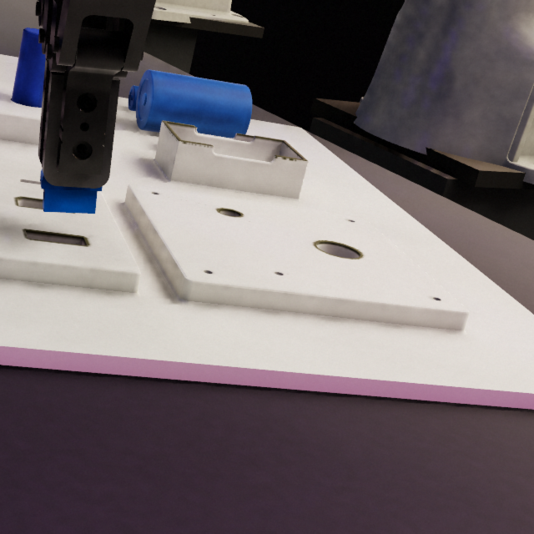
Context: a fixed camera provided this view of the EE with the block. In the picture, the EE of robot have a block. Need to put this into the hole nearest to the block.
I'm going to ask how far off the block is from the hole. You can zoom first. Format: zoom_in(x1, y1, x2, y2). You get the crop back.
zoom_in(0, 150, 130, 280)
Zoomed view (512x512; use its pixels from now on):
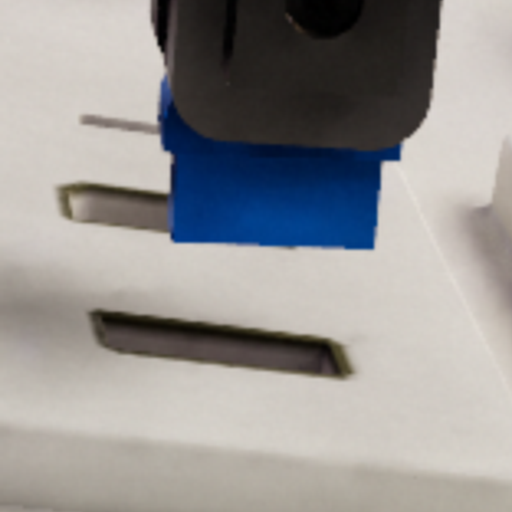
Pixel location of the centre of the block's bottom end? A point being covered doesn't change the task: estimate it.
(270, 235)
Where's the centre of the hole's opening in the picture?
(221, 344)
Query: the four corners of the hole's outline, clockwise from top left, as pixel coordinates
(100, 314), (327, 341), (342, 374), (110, 347)
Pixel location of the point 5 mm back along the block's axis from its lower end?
(274, 181)
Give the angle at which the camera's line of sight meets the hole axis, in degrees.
71.7 degrees
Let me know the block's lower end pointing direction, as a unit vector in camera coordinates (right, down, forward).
[-0.14, 0.93, 0.34]
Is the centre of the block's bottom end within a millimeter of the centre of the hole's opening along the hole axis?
No
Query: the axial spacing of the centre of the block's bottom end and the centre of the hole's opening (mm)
9.7 mm
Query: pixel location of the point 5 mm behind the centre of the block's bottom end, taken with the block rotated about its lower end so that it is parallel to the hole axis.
(280, 181)
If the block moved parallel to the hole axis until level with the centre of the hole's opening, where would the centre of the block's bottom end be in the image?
(251, 337)
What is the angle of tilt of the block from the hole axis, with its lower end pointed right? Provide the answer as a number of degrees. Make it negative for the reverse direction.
5.4
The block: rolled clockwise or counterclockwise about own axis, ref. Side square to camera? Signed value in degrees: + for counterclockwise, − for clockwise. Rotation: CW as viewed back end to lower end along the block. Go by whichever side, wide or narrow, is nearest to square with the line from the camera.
8.4
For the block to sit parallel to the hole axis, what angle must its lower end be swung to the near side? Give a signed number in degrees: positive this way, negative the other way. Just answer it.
1.4
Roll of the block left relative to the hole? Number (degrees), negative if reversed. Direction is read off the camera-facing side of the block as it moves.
0.9
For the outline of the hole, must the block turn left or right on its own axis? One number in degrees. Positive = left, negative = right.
-0.9
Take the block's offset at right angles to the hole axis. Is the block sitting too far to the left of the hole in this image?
No
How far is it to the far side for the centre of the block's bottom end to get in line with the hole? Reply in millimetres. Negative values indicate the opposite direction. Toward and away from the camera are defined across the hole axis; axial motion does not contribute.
-3.4
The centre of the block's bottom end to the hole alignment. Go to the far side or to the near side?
Near side
